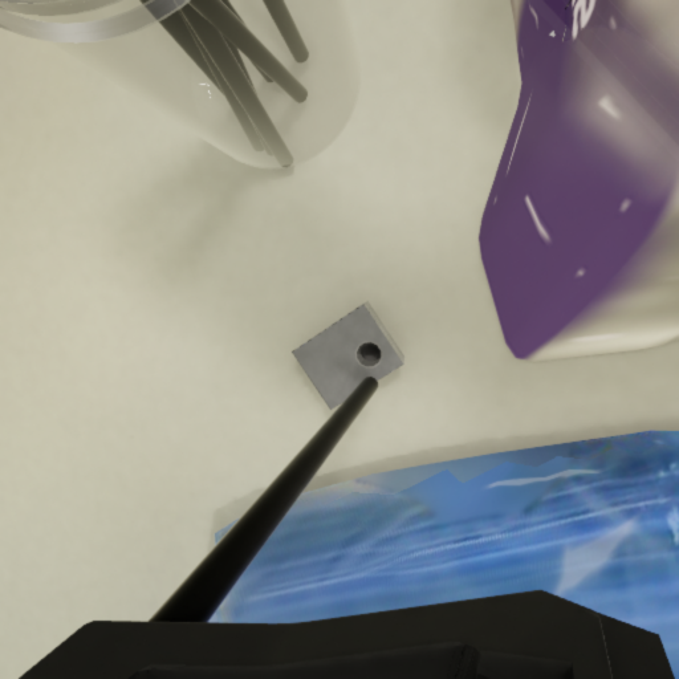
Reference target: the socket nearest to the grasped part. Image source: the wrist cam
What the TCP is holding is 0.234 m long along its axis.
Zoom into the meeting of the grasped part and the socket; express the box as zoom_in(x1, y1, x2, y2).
zoom_in(310, 290, 450, 430)
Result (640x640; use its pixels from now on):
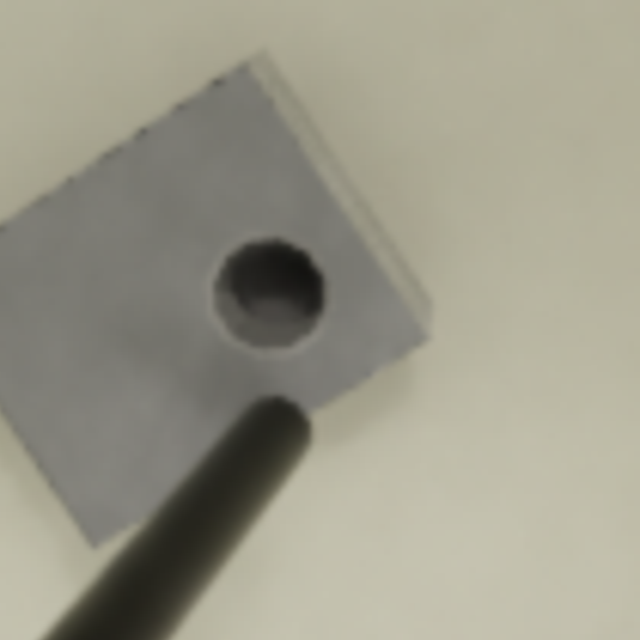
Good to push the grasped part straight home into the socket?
No. Swing the grasped part's rear end 7 degrees to the right and 2 degrees toward the top of the picture, pivoting on its leading end. Move the grasped part 1.7 mm to the left and 13.8 mm toward the top of the picture. Then slide it straight in.
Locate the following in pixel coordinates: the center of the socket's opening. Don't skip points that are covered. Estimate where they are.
(269, 295)
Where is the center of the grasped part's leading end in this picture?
(274, 433)
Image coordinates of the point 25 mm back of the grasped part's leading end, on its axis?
(222, 498)
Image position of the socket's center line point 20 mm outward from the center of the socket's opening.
(252, 326)
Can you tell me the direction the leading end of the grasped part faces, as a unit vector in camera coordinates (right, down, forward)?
[0.27, -0.17, 0.95]
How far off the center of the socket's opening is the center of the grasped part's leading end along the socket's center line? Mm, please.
Hard to tell from nearly end-on: probably 4 to 31 mm. A look from the side would help.
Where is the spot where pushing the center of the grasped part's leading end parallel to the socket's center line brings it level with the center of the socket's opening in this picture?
(283, 411)
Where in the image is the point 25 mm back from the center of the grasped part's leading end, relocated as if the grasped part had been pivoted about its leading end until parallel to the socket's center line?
(253, 491)
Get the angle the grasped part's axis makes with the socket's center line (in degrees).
7
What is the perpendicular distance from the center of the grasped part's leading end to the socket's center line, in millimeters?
13.9
